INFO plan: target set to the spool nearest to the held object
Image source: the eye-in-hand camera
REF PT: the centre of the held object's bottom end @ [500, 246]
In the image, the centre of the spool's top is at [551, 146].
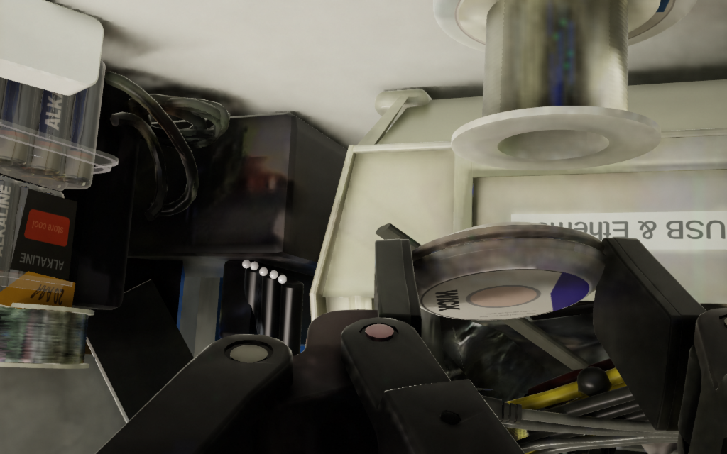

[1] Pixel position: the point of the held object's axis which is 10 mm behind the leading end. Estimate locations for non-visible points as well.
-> [504, 290]
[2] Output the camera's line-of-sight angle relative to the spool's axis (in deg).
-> 74°
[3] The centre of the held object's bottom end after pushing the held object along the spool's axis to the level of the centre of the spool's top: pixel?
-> [502, 149]
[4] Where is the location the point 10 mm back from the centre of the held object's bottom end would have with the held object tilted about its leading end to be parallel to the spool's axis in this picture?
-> [498, 292]
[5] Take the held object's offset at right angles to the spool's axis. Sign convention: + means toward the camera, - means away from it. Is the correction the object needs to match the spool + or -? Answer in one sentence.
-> The correction is +.
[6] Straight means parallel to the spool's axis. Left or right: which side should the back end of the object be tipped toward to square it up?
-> Left
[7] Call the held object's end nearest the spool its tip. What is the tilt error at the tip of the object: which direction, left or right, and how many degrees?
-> Left, 7°
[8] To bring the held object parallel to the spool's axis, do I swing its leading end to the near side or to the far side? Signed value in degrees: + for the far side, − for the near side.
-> -12
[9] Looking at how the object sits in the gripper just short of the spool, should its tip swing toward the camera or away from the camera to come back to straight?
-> Its tip should swing 12° toward the camera.
